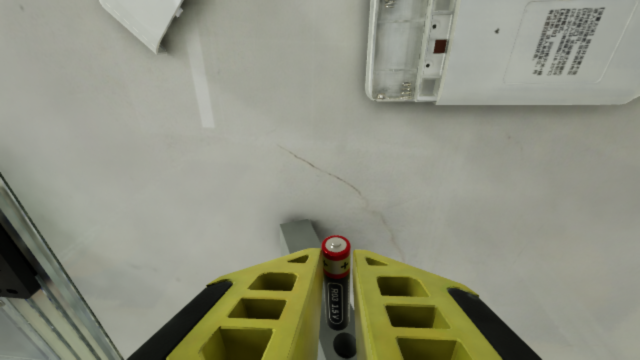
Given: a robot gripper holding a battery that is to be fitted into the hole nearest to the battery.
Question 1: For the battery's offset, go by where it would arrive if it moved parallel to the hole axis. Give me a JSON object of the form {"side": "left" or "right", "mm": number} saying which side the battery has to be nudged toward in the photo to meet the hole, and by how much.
{"side": "right", "mm": 5.0}
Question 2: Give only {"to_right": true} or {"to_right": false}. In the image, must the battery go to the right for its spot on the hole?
{"to_right": true}
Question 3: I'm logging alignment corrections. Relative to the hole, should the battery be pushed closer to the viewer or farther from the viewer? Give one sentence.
It should be pushed closer to the viewer.
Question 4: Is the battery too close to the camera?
No.
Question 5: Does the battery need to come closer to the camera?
Yes.
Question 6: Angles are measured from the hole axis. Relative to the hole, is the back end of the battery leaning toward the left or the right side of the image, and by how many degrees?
Toward the left side, 5.1 degrees
